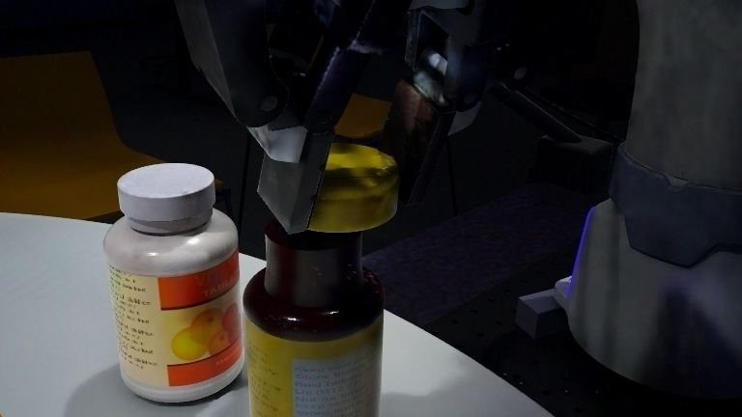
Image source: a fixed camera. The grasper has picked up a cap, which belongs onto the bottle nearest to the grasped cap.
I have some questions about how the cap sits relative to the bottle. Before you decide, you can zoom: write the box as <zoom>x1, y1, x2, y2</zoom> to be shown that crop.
<zoom>200, 60, 460, 320</zoom>
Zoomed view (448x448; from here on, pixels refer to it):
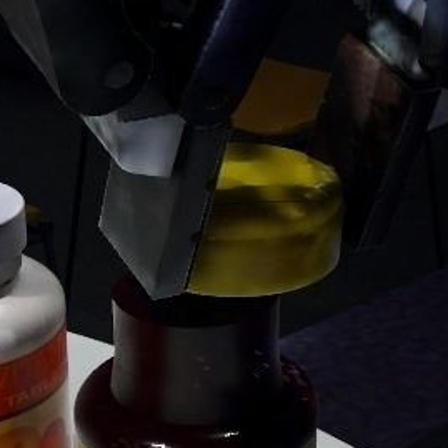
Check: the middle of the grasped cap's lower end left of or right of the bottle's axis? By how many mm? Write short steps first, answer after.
Lower end at (234, 249), bottle at (196, 290)
Gap along the axis ≈ 10.8 mm
Pushed straight on, it lands at (234, 301)
Its miss has a component of 38.2 px right
Scale that way ≈ 5.14 px/mm
Offset = 38.2 / 5.14 = 7.4 mm
So: right, 7.4 mm
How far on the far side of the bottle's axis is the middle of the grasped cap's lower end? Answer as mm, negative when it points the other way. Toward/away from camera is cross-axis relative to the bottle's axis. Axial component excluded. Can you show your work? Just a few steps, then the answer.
Lower end at (234, 249), bottle at (196, 290)
Gap along the axis ≈ 10.8 mm
Pushed straight on, it lands at (234, 301)
Its miss has a component of 10.9 px toward the camera
Scale that way ≈ 2.21 px/mm
Offset = 10.9 / 2.21 = 4.9 mm
So: -4.9
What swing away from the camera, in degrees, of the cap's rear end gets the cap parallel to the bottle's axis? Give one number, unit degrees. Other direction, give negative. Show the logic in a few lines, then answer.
If it were straight, the cap would be seen about 66° from end-on
It's seen about 65° from end-on
Its rear end leans 66 - 65 = 1° toward the camera, so its lower end points away from the camera
So: 1
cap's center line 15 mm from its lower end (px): (235, 176)
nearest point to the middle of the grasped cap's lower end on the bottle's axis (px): (195, 239)
